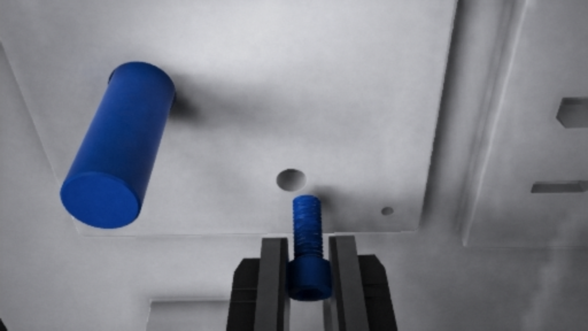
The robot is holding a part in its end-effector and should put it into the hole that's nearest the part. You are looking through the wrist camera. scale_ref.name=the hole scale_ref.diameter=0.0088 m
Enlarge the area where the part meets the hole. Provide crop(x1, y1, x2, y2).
crop(210, 131, 410, 331)
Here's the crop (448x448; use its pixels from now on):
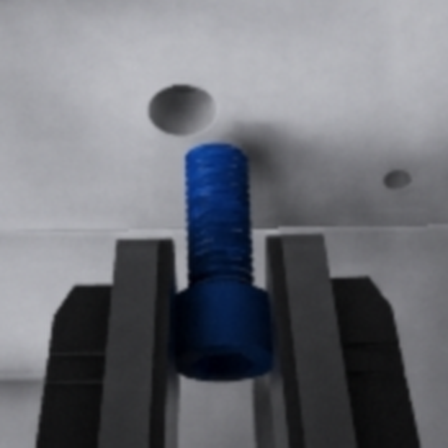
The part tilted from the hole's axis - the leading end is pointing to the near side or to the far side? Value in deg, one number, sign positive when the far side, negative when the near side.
-16
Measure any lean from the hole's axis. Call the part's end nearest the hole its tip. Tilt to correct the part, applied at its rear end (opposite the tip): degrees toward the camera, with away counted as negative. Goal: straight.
16°
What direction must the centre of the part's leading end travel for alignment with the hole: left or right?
Left
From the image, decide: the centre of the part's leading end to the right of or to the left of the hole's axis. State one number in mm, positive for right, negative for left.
+4.3
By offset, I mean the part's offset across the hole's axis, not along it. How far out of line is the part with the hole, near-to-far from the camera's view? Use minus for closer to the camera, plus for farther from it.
+4.2 mm
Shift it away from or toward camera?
Toward
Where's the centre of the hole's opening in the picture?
(183, 111)
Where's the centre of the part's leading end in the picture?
(216, 157)
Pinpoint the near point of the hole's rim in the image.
(182, 85)
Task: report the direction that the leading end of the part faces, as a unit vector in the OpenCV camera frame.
[-0.02, -0.84, 0.55]
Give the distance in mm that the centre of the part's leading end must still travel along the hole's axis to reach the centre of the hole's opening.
4.4 mm
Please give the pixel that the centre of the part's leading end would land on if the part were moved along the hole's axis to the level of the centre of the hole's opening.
(216, 134)
